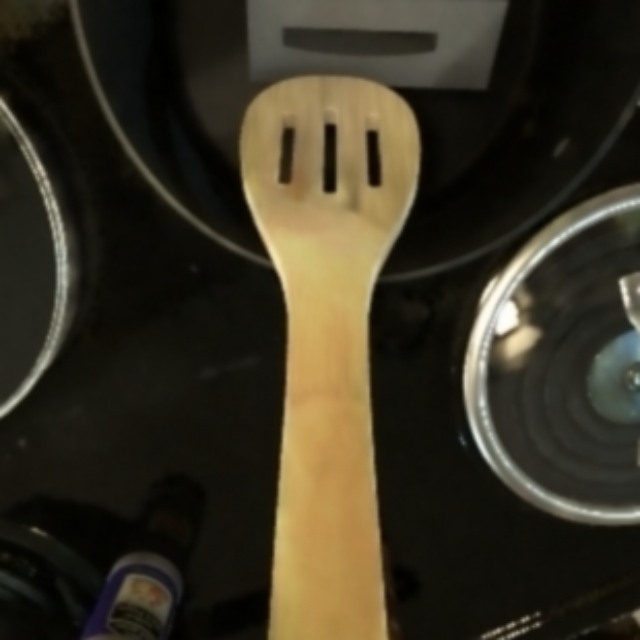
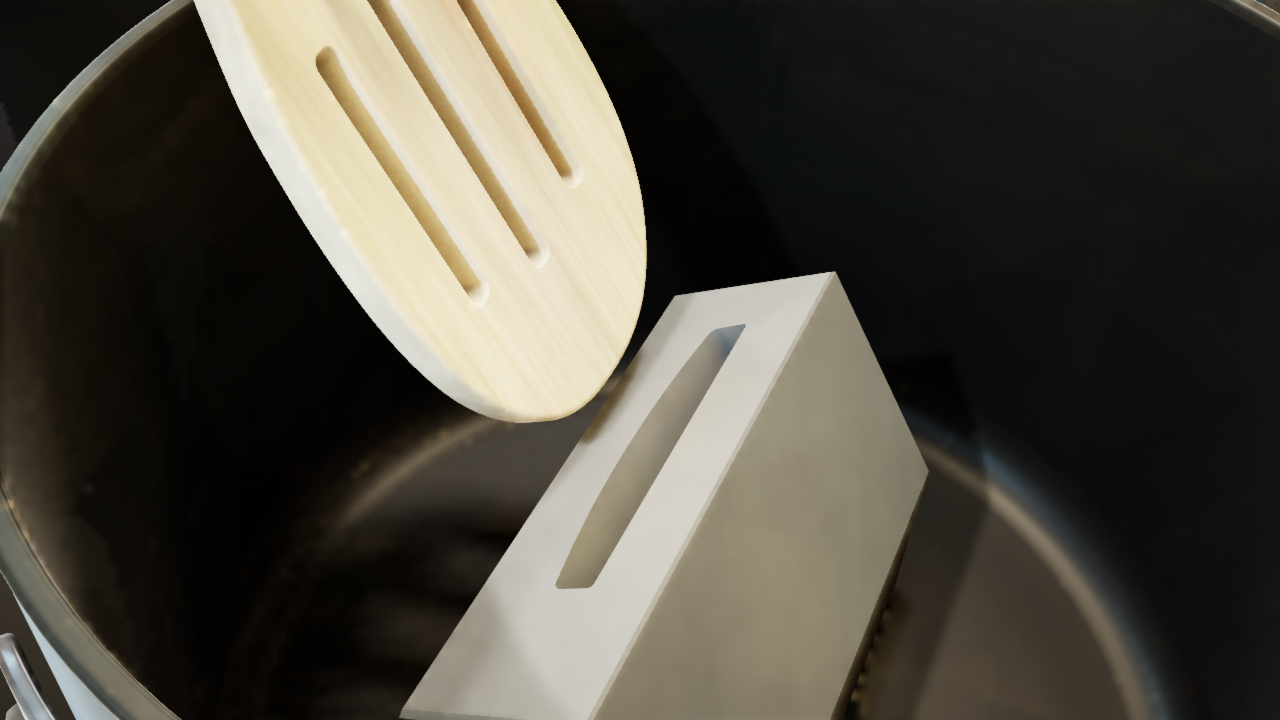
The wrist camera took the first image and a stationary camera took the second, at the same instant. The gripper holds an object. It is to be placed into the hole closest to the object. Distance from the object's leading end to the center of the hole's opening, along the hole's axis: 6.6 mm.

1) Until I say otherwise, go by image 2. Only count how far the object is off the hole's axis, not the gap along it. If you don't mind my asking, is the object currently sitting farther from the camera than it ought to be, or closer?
farther
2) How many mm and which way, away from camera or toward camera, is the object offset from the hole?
13.8 mm away from the camera.
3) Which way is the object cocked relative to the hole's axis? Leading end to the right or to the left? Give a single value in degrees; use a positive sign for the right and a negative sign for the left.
-0.4
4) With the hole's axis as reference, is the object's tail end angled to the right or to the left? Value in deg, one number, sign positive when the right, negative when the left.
0.4
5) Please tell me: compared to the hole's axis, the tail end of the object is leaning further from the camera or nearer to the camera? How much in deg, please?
0.3° nearer
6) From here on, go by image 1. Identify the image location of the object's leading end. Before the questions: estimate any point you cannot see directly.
(331,82)
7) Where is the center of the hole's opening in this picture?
(359,43)
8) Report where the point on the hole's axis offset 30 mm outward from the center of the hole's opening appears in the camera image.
(360,88)
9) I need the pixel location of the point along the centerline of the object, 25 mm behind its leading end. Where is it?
(331,120)
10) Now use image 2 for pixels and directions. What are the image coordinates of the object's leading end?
(600,375)
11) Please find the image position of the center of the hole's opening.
(651,445)
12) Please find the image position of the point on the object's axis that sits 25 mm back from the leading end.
(520,239)
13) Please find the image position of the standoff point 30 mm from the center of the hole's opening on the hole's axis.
(551,277)
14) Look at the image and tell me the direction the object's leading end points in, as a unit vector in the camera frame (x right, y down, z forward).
[0.43, 0.77, 0.47]
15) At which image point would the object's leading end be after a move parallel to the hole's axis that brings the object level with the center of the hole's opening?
(620,409)
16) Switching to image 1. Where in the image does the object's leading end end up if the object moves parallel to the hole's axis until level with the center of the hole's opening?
(331,72)
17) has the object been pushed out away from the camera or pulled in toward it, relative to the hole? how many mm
pushed out away from the camera, 9.6 mm
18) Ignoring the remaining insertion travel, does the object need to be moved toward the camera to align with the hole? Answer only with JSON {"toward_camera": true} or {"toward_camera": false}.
{"toward_camera": true}
